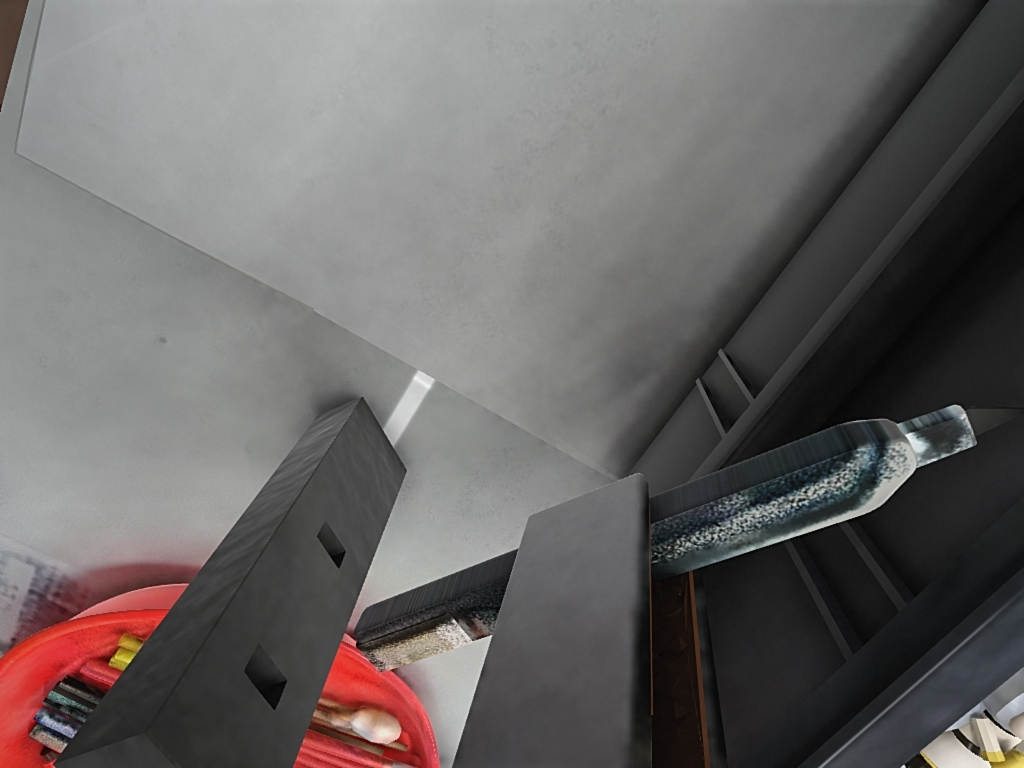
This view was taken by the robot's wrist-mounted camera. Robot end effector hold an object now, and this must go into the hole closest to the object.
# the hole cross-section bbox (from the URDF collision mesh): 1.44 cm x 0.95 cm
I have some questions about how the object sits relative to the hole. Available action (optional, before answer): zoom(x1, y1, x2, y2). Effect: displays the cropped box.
zoom(90, 388, 470, 768)
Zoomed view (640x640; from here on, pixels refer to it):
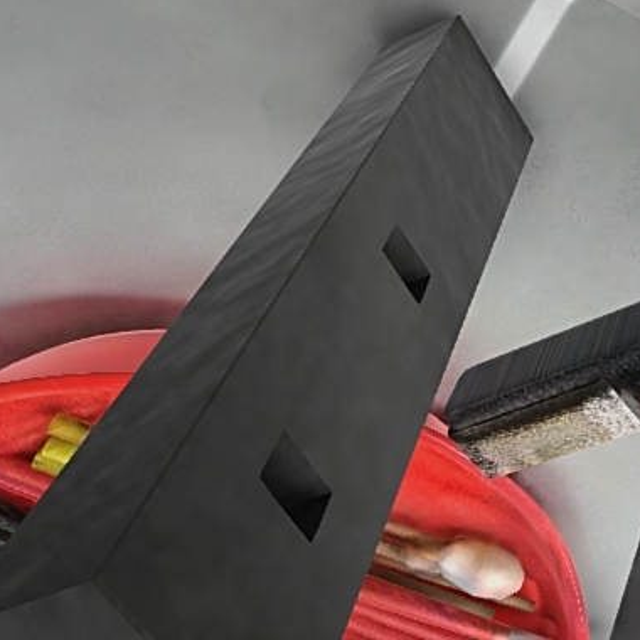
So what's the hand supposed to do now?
Tilt the object's rear end 11.1 deg to the far side, pivoting on its leading end. Shift the object 2.1 mm to the far side. Then slide it straight in.
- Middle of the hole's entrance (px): (297, 486)
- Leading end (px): (469, 429)
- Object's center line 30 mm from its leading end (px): (635, 370)
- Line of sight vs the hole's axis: 52.2 deg
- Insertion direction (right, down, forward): [-0.90, 0.38, 0.20]
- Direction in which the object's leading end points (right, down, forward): [-0.83, 0.42, 0.37]
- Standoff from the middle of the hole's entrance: 31.8 mm
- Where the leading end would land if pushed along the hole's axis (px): (289, 492)
